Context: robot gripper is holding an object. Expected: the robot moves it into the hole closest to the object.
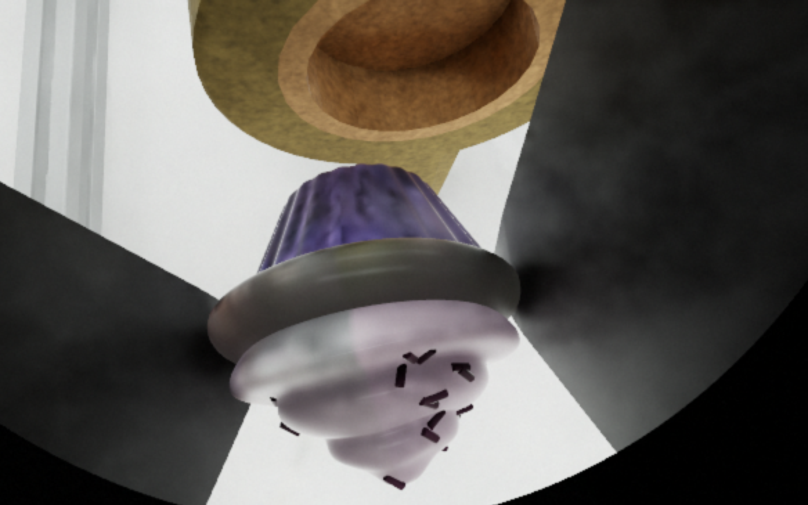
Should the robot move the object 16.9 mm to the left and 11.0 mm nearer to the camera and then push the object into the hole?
Not yet. That move goes the wrong way. Tilt the object's back end 11° further from the camera, pivoting on its leading end. Move the object 16.9 mm to the right and 11.0 mm nearer to the camera. Then guide it straight in.
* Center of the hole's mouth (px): [423, 72]
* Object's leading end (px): [358, 203]
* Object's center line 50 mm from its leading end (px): [401, 465]
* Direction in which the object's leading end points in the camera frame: [-0.18, -0.91, 0.36]
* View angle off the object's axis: 59°
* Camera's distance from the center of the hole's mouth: 9.6 cm
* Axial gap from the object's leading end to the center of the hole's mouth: 18.9 mm
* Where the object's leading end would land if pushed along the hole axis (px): [344, 119]
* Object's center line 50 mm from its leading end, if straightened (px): [400, 460]
